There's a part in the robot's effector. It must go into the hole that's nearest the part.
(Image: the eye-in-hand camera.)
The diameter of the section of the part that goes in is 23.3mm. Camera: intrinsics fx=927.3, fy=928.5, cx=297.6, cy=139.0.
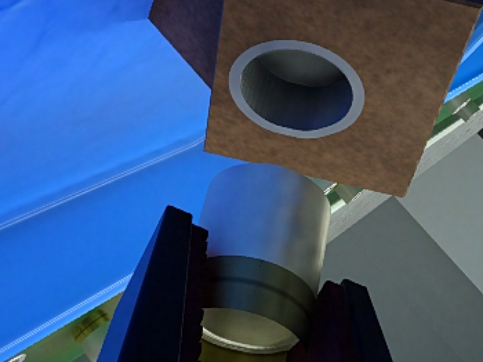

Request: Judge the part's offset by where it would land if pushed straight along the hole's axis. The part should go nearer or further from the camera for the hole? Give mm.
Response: Further, 3 mm.
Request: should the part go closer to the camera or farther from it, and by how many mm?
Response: farther from the camera, 3 mm
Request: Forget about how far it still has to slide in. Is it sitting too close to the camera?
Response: Yes
